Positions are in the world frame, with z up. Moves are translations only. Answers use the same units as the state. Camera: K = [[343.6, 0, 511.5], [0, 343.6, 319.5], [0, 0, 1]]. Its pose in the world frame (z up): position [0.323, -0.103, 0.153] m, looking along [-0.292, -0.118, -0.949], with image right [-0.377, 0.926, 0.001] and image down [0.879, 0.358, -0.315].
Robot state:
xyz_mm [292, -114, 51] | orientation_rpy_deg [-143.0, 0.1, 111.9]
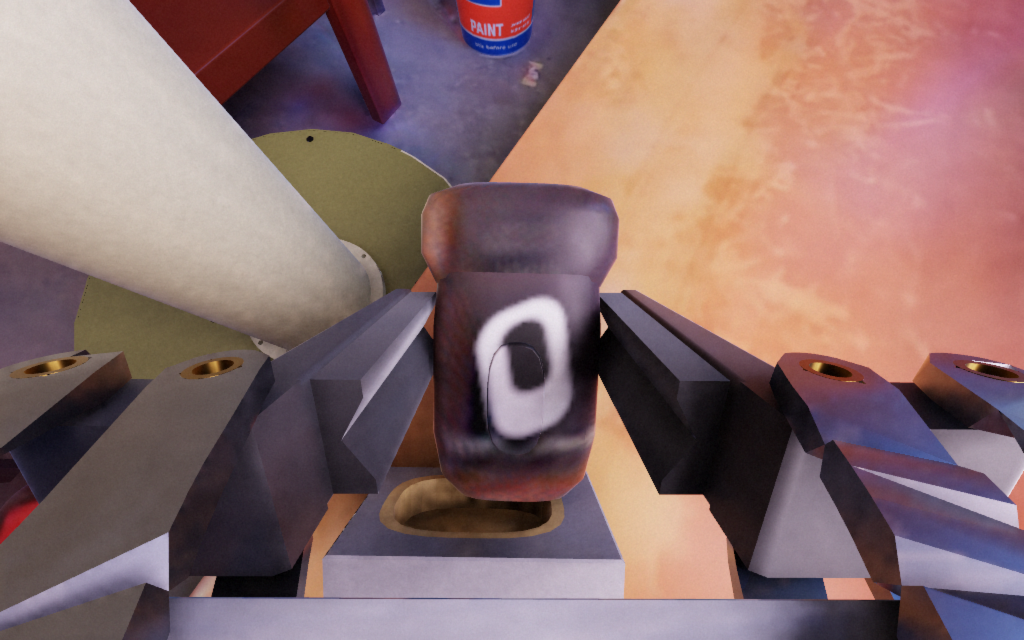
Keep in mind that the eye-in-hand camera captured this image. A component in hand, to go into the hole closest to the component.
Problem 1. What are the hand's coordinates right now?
[292, -114, 51]

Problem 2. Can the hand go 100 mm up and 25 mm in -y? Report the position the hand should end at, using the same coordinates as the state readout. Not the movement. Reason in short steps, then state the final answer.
Now at [292, -114, 51]
Move by [0, -25, 100]
x: 292 + 0 = 292
y: -114 - 25 = -139
z: 51 + 100 = 151
So: [292, -139, 151]

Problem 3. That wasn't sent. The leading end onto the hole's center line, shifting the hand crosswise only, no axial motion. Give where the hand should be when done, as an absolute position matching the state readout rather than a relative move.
[298, -123, 57]

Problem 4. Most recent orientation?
[-143.0, 0.1, 111.9]
